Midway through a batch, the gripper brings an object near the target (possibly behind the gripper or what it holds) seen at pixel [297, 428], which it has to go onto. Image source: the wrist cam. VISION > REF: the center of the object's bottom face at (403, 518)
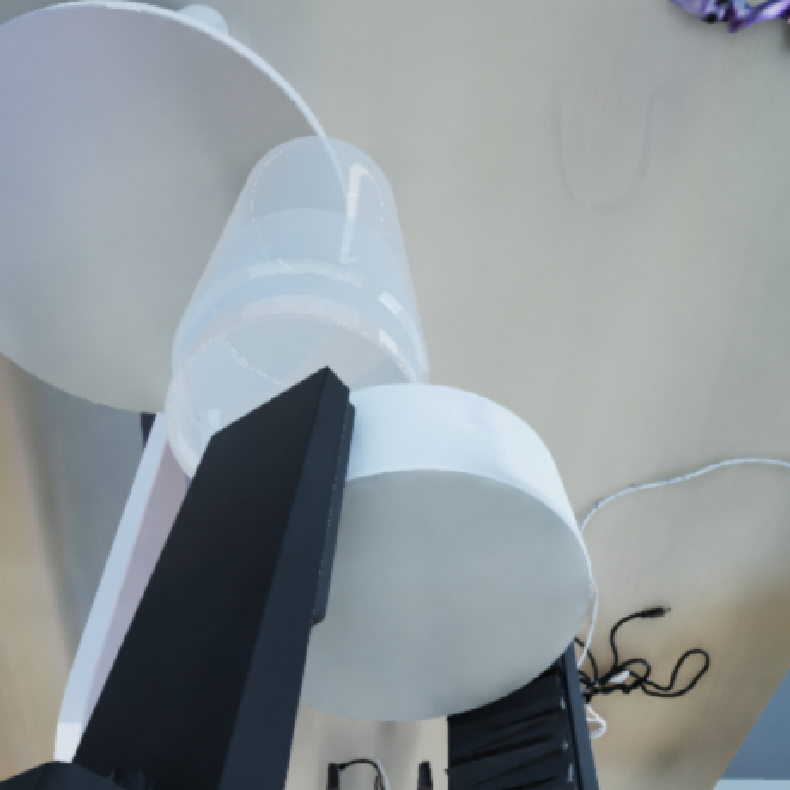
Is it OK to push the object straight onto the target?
No. Move the object 24.7 mm to the left. Then guide it straight on.
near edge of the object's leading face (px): (412, 381)
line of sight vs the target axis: 36 degrees
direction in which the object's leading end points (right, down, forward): [-0.08, -0.54, 0.84]

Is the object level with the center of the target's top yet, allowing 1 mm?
no
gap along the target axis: 32.8 mm
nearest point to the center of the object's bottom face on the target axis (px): (287, 517)
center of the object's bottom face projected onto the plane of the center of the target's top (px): (395, 429)
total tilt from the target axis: 1 degree
